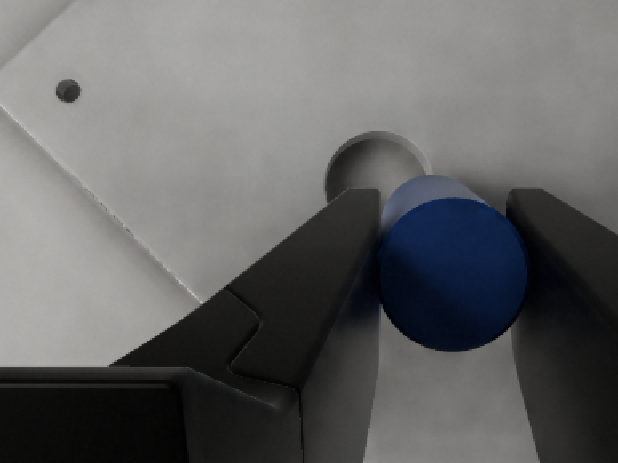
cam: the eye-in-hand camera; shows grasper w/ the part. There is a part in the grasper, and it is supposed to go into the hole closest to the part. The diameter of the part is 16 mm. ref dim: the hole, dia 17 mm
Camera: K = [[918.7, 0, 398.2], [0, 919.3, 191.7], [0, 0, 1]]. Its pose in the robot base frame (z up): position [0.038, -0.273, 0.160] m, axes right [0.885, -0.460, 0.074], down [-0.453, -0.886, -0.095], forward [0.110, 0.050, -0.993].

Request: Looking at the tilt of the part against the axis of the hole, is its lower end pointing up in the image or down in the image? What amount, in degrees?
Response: up, 9°
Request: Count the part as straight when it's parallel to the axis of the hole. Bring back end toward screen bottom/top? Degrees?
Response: Toward screen top, 9°
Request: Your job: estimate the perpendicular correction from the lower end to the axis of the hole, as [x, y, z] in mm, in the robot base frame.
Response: [-4.0, 9.6, 0.0]
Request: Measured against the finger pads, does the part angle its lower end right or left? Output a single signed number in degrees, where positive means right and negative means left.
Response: 0
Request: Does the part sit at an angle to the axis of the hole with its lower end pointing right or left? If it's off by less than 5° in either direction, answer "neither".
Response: neither
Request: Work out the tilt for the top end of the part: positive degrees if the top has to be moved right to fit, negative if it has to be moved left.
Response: +4°
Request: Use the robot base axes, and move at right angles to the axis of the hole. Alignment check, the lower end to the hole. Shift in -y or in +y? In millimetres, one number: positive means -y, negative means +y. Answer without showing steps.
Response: -10
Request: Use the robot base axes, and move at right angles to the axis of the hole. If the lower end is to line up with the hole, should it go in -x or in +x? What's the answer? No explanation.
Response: -x
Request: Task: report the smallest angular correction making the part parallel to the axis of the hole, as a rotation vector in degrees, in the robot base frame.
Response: [-7, 8, 0]
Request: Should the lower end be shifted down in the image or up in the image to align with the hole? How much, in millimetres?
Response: up, 7 mm
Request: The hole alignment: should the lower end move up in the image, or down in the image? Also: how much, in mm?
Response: up, 7 mm
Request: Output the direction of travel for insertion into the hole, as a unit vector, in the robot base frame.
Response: [0.00, 0.00, -1.00]
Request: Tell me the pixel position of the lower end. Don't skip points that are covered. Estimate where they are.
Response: (432, 225)
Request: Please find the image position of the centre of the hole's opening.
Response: (379, 185)
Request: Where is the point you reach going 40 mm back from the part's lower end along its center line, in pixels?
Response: (447, 263)
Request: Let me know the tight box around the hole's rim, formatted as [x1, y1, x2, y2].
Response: [325, 132, 432, 239]
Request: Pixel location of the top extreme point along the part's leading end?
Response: (432, 174)
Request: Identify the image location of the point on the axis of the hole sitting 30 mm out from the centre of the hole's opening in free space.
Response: (392, 160)
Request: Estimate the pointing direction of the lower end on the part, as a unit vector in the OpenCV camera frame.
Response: [-0.01, -0.07, 1.00]
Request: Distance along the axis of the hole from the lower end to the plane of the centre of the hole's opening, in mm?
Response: Hard to tell when looking along the axis: probably 0 to 6 mm. A look from the side would help.
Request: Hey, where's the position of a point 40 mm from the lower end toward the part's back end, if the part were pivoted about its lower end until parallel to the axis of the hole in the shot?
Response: (471, 205)
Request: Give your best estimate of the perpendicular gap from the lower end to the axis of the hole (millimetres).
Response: 10 mm
